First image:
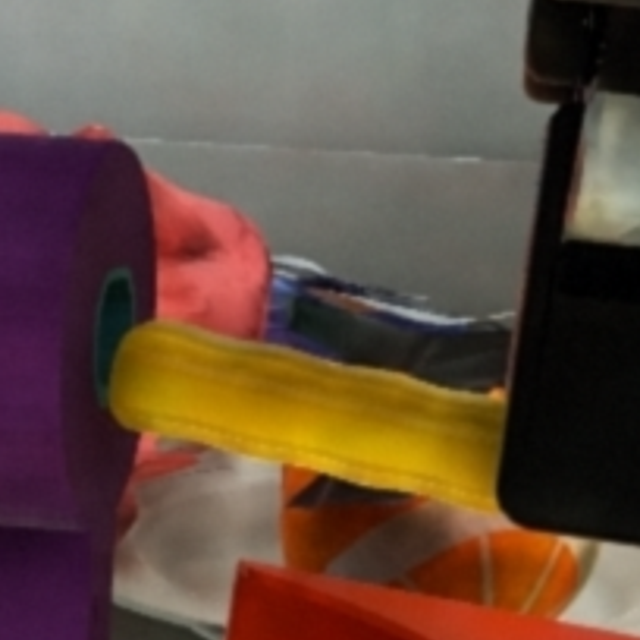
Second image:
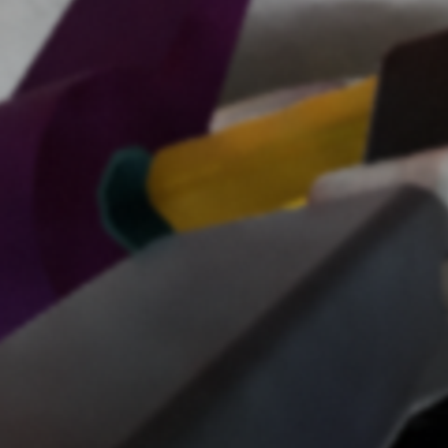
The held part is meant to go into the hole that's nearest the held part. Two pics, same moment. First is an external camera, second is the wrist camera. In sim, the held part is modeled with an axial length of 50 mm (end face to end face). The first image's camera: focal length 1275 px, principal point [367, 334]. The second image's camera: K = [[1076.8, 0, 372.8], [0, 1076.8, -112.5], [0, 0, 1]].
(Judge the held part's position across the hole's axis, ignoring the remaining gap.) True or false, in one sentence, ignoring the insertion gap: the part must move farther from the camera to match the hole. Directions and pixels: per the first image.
True, it must move farther from the camera.

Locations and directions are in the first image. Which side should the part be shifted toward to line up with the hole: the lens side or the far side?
the far side

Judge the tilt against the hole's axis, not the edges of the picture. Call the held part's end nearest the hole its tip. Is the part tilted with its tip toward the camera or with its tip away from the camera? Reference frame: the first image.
It's tilted 2° with its tip away from the camera.

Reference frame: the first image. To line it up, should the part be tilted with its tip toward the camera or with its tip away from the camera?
Tilt it 2° with its tip toward the camera.

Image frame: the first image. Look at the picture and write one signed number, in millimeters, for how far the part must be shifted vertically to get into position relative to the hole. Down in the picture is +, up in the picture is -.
-3 mm

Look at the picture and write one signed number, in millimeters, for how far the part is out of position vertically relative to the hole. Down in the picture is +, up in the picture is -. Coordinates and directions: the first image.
+3 mm

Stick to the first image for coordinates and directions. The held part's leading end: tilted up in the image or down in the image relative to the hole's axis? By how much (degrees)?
Up, 9°
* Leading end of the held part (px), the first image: [123, 366]
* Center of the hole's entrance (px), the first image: [115, 335]
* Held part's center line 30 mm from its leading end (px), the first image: [415, 436]
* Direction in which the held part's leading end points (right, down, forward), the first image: [-0.97, -0.23, 0.08]
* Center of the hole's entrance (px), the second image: [142, 204]
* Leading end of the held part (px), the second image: [167, 195]
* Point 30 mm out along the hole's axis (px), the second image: [318, 161]
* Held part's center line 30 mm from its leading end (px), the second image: [353, 134]
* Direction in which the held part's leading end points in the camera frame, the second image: [-0.88, 0.36, 0.31]
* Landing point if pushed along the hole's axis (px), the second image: [159, 197]
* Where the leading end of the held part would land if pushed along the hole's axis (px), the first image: [108, 365]

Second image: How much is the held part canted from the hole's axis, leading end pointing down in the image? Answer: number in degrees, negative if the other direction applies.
4

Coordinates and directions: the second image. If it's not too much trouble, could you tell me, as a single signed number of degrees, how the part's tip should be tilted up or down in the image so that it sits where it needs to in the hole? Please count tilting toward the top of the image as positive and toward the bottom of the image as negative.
+4°
